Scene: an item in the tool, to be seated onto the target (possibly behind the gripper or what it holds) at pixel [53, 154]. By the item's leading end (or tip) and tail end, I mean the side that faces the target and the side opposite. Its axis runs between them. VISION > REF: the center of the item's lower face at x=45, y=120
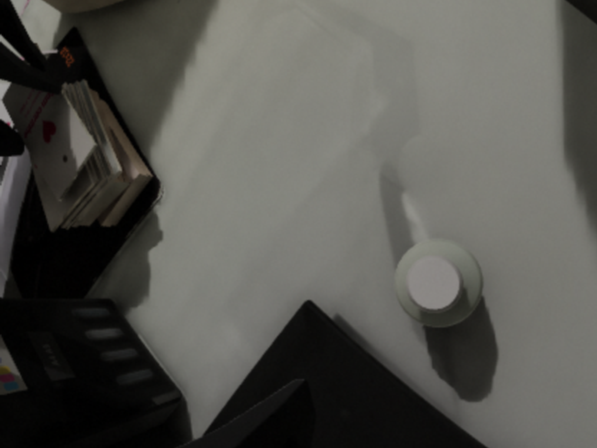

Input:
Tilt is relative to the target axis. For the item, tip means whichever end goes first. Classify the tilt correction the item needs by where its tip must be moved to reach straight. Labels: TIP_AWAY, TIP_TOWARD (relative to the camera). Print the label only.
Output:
TIP_TOWARD
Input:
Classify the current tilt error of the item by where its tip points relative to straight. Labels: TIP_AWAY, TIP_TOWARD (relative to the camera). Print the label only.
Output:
TIP_AWAY
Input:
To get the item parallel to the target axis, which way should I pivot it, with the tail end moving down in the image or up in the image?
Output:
Up
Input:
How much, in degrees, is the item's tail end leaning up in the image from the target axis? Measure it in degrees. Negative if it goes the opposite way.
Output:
-17
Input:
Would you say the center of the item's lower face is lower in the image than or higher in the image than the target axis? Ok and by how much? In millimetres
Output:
Higher, 18 mm
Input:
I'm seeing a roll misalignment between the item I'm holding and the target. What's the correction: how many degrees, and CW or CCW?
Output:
3° CW
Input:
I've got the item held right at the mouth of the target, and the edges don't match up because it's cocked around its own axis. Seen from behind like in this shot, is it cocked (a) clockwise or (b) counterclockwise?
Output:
b
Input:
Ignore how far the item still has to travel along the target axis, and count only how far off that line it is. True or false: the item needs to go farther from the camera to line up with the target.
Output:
True
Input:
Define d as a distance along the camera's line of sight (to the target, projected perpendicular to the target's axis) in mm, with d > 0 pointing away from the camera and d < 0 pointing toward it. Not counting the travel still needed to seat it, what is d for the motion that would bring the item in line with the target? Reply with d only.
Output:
8
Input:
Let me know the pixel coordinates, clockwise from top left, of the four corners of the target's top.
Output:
x=62, y=83, x=92, y=183, x=50, y=232, x=23, y=130
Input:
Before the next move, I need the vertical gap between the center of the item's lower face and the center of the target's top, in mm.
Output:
21 mm
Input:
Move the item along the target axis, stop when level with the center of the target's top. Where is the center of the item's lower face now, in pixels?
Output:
x=68, y=130
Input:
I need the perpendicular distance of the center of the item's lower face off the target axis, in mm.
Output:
19 mm
